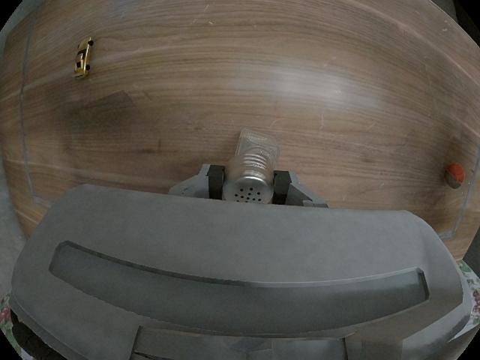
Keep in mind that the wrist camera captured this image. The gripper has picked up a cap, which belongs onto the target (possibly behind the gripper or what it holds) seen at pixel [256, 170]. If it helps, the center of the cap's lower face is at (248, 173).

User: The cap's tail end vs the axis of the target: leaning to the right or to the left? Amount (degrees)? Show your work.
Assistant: Leading end at (248, 173)
20 mm back along its center line: (248, 195)
If it were straight, that would be at (248, 184)
The difference has a component of 0.7 px to the left
At about 1.73 px/mm, that's 0.7 / 1.73 = 0.4 mm
Its tail end leans asin(0.4 / 20) = 1° that way, so its leading end points to the right
Answer: left, 1°
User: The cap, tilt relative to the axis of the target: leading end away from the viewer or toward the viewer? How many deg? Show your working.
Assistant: If it were straight, the cap would be seen about 17° from end-on
It's seen about 39° from end-on
Its tail end leans 39 - 17 = 22° away from the viewer, so its leading end points toward the viewer
Answer: toward, 22°
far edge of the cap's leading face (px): (249, 191)
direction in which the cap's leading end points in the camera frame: [0.06, -0.66, 0.75]
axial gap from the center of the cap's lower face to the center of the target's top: 9.3 mm
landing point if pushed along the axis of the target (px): (249, 169)
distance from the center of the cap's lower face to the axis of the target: 5.4 mm
